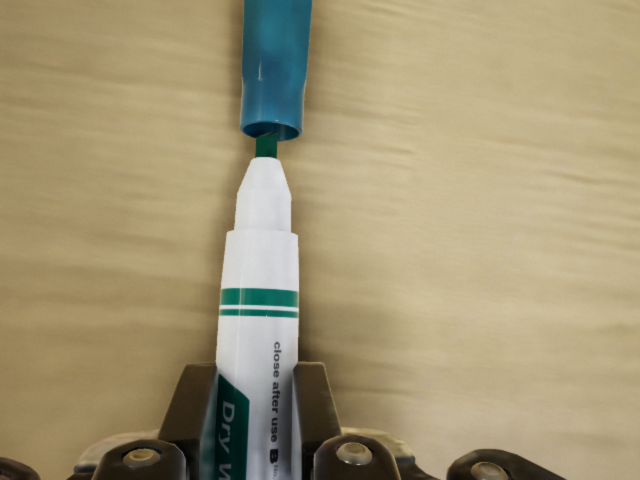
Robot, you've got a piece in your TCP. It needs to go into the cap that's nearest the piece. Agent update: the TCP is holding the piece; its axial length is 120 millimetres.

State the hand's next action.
It's lined up and straight, so slide it straight in.

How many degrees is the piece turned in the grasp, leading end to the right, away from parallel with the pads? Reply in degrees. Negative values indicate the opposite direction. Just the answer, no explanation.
2
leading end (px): (269, 130)
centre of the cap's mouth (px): (271, 131)
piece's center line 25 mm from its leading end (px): (264, 237)
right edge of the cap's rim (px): (299, 133)
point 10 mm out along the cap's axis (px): (268, 173)
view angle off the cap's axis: 71°
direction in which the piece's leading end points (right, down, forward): [0.03, -0.99, 0.15]
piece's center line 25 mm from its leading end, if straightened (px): (263, 237)
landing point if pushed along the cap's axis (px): (269, 129)
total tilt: 1°
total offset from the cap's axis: 1.8 mm
